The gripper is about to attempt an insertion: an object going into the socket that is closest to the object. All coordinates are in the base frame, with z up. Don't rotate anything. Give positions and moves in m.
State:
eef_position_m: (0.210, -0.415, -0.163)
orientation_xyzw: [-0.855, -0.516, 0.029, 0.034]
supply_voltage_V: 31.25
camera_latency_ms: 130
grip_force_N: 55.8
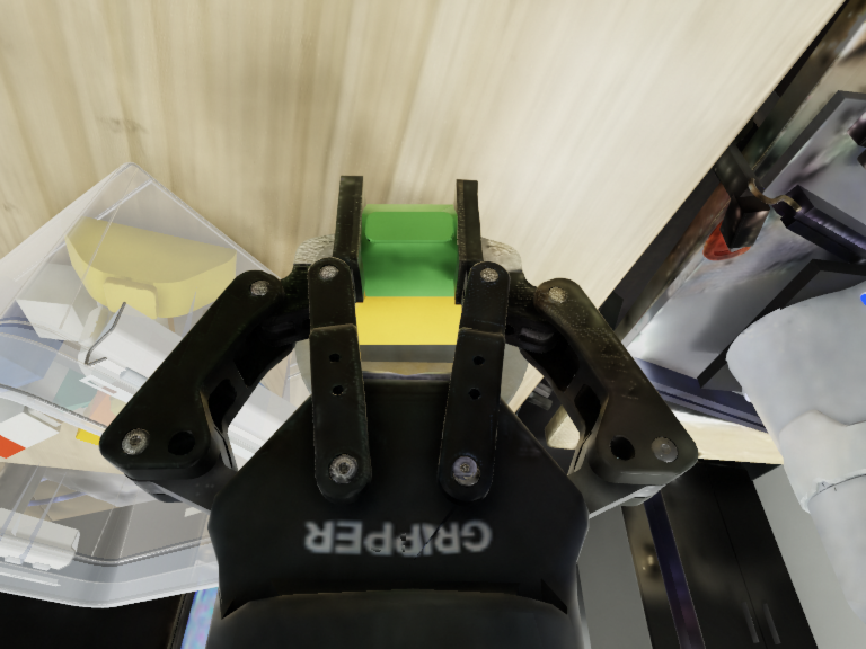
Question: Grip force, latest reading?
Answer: 55.8 N
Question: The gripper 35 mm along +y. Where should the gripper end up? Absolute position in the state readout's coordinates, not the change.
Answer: (0.210, -0.380, -0.163)
